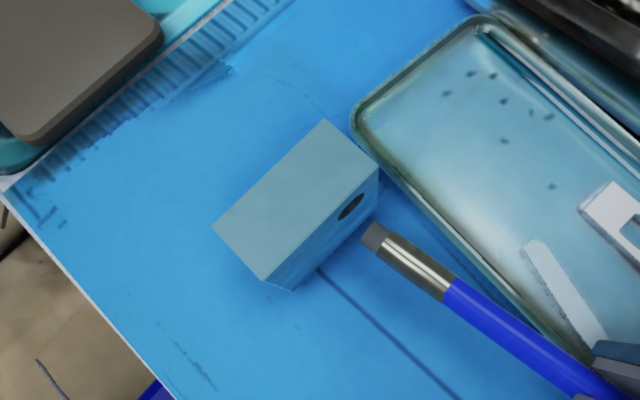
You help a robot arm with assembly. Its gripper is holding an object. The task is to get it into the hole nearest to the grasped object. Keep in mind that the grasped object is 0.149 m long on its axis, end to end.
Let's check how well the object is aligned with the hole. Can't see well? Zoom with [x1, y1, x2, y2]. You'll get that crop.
[290, 170, 480, 360]
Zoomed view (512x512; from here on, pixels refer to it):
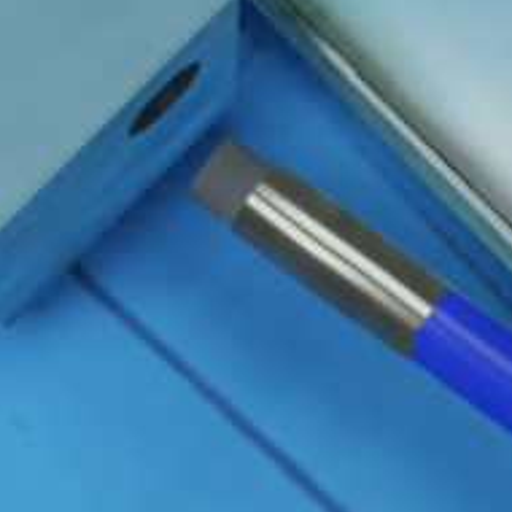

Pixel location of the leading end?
x=208, y=164

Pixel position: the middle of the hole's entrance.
x=164, y=99

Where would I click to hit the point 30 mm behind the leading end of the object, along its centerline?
x=448, y=336

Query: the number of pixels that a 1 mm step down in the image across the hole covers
9.5

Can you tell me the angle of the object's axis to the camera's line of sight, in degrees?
81°

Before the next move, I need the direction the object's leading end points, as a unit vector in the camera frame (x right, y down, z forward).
[-0.78, -0.56, 0.28]

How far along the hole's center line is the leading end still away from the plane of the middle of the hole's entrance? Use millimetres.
7.2 mm

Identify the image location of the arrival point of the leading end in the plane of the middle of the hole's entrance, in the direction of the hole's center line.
x=161, y=120

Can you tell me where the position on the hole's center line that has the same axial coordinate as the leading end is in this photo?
x=214, y=145

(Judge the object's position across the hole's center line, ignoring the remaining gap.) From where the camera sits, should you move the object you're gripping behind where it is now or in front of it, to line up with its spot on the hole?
In front

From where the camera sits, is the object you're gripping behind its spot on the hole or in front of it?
Behind

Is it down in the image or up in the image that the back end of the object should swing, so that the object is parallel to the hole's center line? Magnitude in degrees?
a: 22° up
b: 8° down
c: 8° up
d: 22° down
b

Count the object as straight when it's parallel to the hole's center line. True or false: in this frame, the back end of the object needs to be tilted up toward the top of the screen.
False

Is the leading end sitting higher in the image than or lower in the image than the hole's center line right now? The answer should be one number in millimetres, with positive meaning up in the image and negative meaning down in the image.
-1.8

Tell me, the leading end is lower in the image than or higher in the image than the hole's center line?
Lower
